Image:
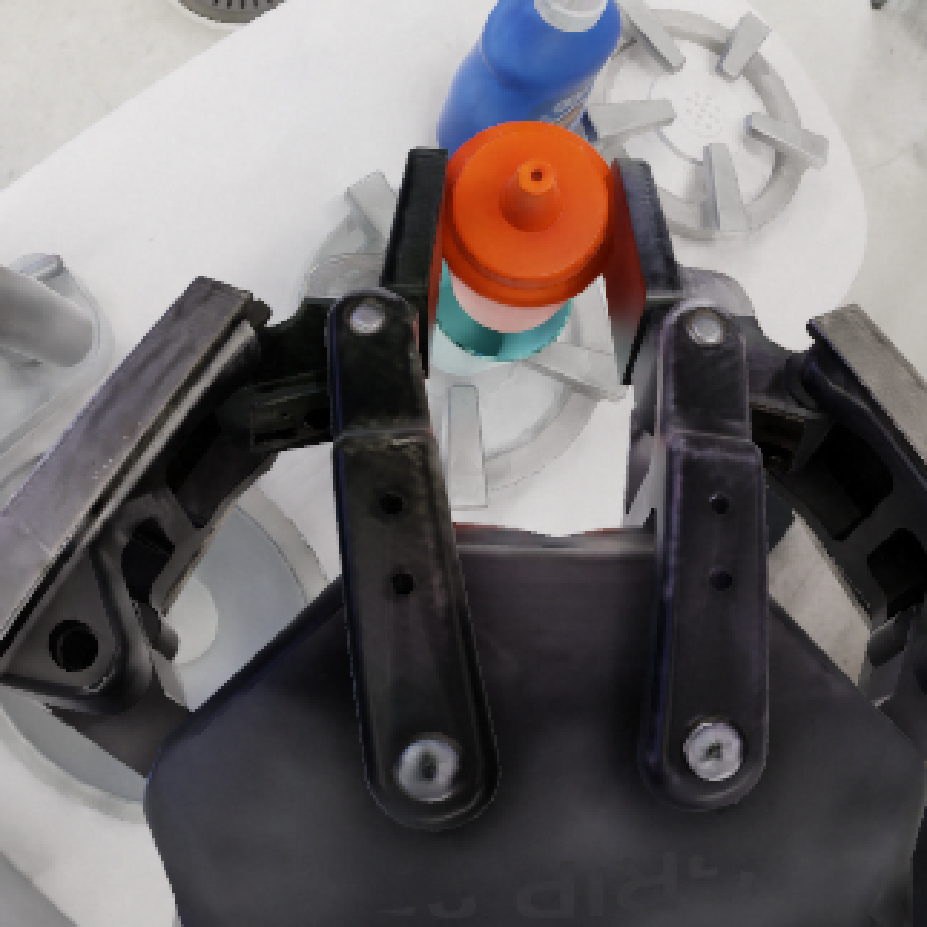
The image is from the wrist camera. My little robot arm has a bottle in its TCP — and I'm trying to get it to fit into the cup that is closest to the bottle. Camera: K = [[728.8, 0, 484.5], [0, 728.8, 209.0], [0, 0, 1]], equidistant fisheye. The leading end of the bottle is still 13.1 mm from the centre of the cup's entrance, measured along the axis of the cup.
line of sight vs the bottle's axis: 8°
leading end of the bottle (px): (510, 273)
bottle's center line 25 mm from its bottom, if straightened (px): (533, 247)
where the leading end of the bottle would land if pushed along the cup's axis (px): (500, 285)
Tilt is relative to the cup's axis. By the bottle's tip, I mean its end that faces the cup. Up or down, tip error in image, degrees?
Up 9°
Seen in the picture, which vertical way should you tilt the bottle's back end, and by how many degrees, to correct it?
Up, 9°
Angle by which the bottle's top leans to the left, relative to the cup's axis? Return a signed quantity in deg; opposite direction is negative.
12
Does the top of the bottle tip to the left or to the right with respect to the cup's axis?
left
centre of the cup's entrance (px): (500, 284)
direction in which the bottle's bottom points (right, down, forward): [0.00, 0.22, 0.98]
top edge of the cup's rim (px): (500, 215)
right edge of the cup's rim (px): (570, 288)
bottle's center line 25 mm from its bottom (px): (514, 261)
